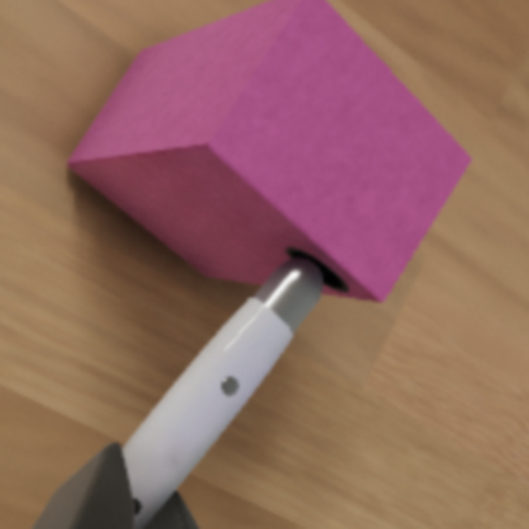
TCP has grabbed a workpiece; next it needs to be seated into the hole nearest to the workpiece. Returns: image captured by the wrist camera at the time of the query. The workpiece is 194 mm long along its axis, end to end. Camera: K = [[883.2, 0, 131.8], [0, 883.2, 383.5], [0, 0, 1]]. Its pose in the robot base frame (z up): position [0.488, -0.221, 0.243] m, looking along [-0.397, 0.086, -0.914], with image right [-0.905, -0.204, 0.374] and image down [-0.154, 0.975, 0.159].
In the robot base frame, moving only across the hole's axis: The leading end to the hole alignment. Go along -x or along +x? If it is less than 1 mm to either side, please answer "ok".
-x
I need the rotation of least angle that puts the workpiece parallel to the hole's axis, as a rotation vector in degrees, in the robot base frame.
[1, -1, 7]
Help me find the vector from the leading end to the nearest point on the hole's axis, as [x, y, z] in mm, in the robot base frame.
[-4.3, 1.8, -5.5]
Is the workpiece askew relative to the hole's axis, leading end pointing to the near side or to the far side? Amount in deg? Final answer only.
Far side, 2 degrees
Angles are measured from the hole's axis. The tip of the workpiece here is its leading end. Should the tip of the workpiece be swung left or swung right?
It should be swung left.
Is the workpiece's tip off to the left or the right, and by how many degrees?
The right, 7°
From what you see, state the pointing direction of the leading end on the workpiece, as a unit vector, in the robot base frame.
[-0.49, -0.87, 0.03]
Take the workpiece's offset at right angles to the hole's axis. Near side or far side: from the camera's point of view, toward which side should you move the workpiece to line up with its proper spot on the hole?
Far side
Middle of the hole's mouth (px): [317, 270]
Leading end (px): [314, 264]
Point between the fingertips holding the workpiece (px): [119, 493]
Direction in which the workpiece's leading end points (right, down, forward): [0.63, -0.77, 0.10]
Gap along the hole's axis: 1.4 mm
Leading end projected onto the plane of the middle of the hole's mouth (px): [317, 259]
